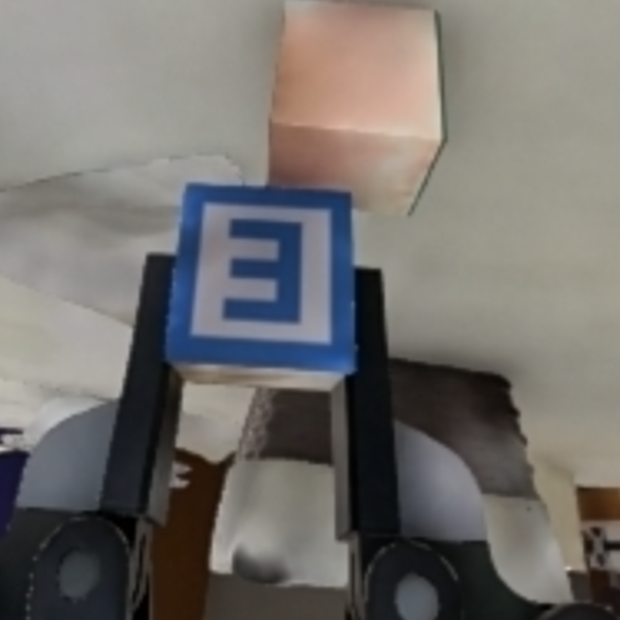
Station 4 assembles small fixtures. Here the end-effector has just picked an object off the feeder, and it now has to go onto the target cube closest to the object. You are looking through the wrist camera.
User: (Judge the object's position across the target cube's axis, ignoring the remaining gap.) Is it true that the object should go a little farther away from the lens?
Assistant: No

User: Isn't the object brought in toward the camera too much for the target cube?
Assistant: No

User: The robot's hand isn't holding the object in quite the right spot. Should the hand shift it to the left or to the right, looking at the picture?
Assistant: It should shift it to the right.

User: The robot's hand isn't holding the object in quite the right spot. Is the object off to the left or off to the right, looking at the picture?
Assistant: It's off to the left.

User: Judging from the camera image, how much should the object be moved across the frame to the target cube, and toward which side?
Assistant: 13.8 mm toward the right

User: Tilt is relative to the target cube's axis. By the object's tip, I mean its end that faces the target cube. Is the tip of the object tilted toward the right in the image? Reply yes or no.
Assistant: no

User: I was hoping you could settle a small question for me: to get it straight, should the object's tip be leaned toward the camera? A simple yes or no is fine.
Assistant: No
